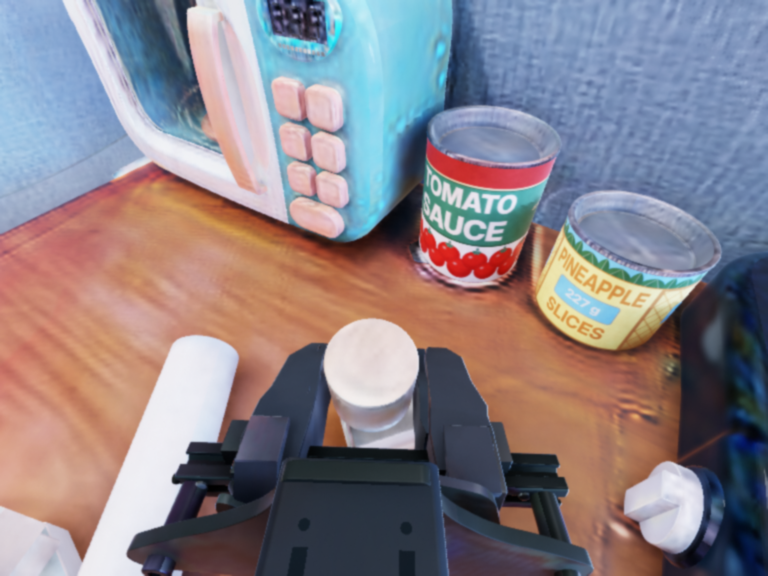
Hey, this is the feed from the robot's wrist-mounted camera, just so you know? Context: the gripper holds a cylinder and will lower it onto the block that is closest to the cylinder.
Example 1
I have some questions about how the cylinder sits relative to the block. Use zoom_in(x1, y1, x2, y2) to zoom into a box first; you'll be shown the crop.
zoom_in(280, 260, 500, 480)
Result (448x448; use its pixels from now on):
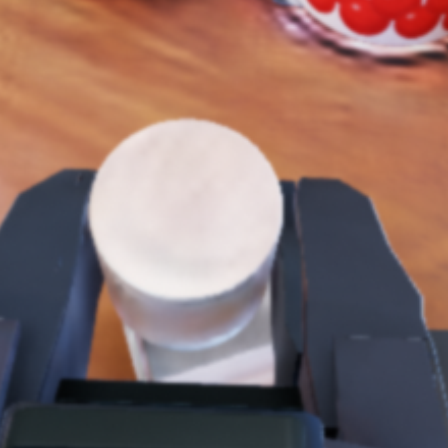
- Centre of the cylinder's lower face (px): (187,267)
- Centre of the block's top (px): (210,284)
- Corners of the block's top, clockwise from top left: (112,240), (259,199), (316,330), (152,384)
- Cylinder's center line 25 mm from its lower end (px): (186,214)
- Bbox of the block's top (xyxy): [112, 199, 316, 384]
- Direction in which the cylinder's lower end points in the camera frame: [-0.02, 0.56, 0.83]
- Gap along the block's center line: 7.3 mm
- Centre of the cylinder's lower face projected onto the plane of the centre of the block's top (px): (187,286)
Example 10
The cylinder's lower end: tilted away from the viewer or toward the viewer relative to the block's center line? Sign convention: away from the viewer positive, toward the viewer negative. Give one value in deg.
9
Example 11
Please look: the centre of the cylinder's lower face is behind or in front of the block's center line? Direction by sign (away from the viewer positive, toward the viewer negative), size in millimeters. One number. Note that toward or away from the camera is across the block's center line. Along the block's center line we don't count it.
-0.6
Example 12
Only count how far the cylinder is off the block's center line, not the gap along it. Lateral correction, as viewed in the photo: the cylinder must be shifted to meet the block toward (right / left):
Right
